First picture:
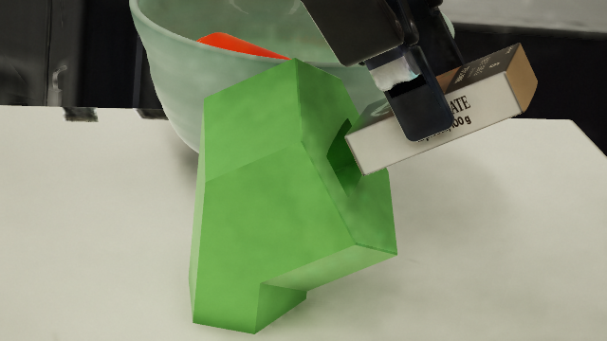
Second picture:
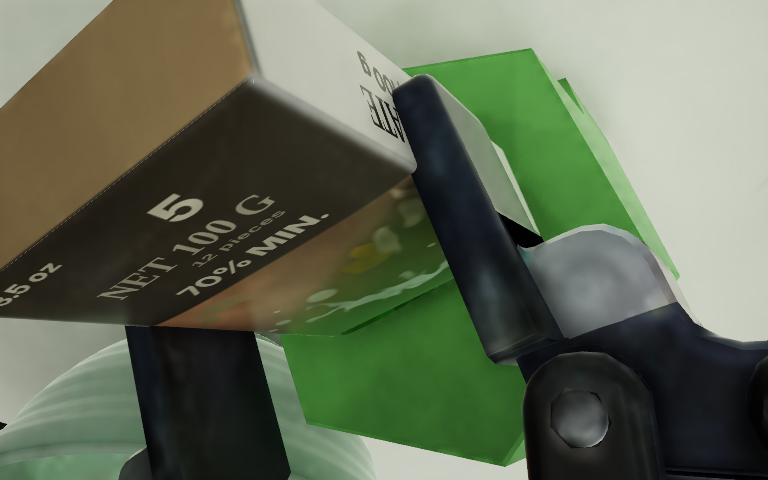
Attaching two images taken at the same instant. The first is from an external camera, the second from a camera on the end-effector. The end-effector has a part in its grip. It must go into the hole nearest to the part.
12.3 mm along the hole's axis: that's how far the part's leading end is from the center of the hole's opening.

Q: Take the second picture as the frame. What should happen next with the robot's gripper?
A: Twist the part 3° anticlockwise, as seen from its tail end. Shift the part 0.0076 m away from the viewer. Then guide it straight in.

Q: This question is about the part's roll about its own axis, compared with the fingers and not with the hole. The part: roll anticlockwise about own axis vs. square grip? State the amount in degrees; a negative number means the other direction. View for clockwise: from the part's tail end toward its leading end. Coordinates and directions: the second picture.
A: -2

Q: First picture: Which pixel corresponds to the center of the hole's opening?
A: (348, 157)

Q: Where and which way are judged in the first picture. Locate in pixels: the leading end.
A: (365, 141)

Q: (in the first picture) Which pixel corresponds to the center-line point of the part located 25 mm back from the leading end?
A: (417, 119)

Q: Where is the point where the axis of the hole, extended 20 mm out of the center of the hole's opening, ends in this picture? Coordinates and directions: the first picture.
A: (388, 140)

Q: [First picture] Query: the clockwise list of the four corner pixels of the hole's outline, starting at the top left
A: (346, 116), (369, 160), (349, 200), (325, 154)

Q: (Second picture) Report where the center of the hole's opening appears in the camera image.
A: (411, 246)

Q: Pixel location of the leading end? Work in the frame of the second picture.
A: (413, 245)

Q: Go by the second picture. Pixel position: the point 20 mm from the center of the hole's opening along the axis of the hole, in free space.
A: (362, 232)

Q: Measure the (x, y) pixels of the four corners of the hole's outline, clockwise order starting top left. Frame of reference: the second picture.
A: (313, 255), (485, 144), (531, 234), (343, 340)

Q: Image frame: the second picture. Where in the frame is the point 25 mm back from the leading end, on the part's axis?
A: (341, 222)

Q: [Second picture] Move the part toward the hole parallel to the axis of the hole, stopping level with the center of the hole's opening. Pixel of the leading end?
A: (440, 253)

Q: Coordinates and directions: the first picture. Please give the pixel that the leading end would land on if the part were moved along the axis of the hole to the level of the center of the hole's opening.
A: (340, 151)

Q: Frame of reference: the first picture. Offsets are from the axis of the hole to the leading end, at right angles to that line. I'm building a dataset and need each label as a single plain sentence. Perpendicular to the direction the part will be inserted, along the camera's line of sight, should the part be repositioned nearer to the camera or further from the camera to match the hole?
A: It should be repositioned further from the camera.

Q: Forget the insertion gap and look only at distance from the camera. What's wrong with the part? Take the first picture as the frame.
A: Too close to the camera.
